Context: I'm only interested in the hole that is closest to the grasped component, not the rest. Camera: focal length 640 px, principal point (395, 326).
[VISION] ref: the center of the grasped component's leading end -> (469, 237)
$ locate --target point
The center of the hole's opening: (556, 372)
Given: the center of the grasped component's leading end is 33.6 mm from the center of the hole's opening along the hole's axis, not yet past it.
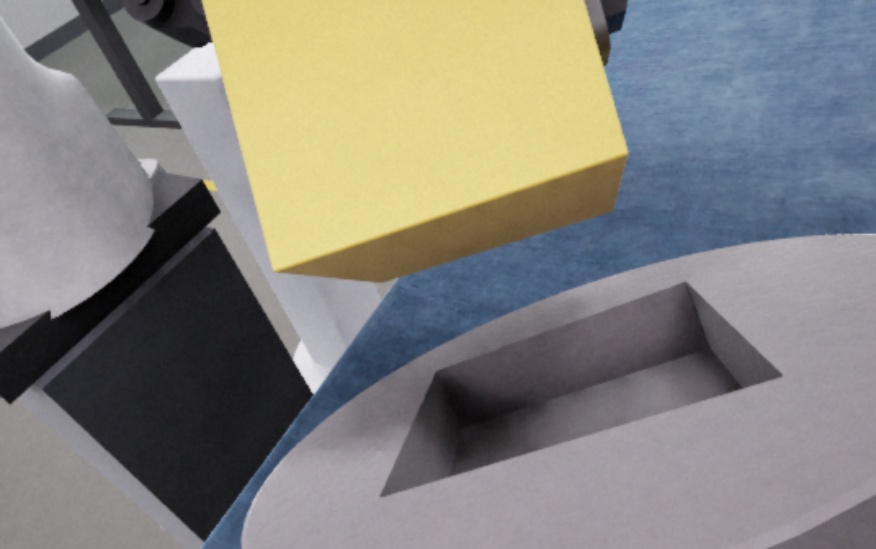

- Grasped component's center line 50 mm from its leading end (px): (413, 37)
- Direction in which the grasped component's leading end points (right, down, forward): [0.26, 0.96, -0.04]
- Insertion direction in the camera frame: [0.41, 0.90, 0.17]
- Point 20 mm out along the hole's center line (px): (522, 290)
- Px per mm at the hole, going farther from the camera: 1.5
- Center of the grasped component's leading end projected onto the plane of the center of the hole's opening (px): (522, 364)
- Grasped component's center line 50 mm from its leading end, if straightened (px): (382, 30)
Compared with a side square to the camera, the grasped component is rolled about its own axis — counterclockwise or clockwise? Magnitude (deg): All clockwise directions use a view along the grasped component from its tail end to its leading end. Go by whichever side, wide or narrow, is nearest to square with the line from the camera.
Clockwise, 8.2°
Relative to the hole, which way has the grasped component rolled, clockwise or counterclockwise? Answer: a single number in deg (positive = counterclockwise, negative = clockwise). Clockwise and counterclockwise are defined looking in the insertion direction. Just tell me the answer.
0.6
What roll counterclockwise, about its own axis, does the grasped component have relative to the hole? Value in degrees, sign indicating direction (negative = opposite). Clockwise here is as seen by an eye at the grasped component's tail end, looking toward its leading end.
0.6
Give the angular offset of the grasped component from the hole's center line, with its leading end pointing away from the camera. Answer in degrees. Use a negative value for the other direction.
-13.7
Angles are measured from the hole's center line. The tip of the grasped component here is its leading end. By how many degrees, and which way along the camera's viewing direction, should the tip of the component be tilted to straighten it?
13.7° away from the camera
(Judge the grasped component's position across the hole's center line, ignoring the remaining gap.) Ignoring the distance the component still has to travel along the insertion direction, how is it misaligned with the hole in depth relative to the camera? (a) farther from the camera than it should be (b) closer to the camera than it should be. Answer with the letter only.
a
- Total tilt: 15.3°
